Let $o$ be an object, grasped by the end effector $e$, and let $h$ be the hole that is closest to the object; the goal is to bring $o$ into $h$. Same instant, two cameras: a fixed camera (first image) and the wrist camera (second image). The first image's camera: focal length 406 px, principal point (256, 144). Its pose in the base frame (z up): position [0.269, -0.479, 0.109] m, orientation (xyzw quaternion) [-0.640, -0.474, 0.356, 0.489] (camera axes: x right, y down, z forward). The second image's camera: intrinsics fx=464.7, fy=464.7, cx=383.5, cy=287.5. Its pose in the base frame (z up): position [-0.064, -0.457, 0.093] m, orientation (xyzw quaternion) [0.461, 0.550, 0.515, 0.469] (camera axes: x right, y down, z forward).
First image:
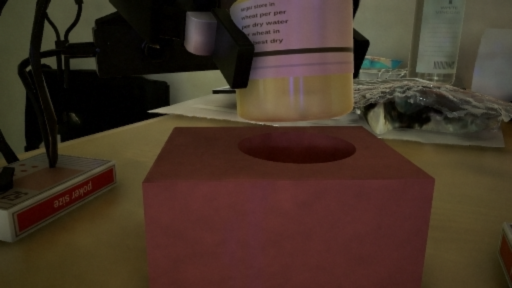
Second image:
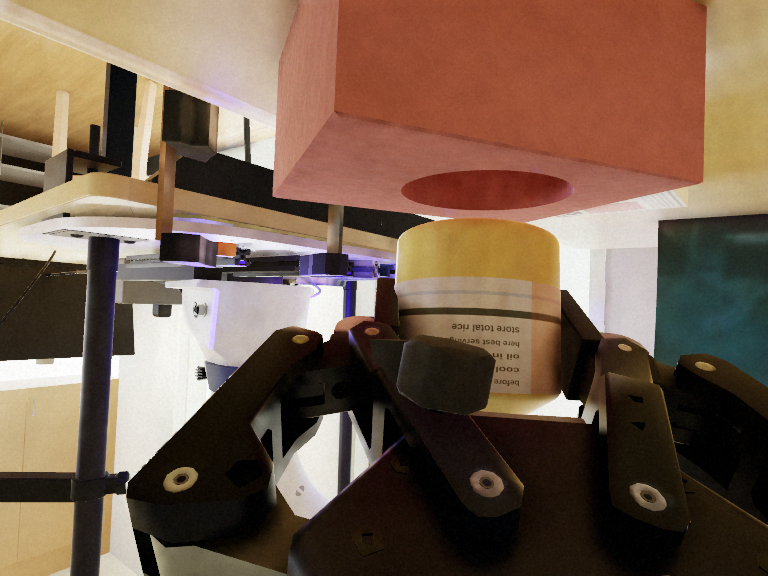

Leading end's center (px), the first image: (294, 116)
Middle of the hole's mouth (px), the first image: (296, 145)
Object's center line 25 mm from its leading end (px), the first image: (292, 63)
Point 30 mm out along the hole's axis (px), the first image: (298, 85)
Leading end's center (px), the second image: (476, 238)
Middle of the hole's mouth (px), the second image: (484, 193)
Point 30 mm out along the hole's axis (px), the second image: (481, 280)
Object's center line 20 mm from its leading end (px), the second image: (474, 294)
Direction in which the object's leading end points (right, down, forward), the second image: [0.06, -0.99, 0.15]
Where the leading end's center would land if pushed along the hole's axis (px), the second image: (477, 194)
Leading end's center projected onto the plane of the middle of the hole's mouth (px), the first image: (293, 146)
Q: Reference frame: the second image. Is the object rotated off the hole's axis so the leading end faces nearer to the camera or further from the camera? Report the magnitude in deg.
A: 7° further
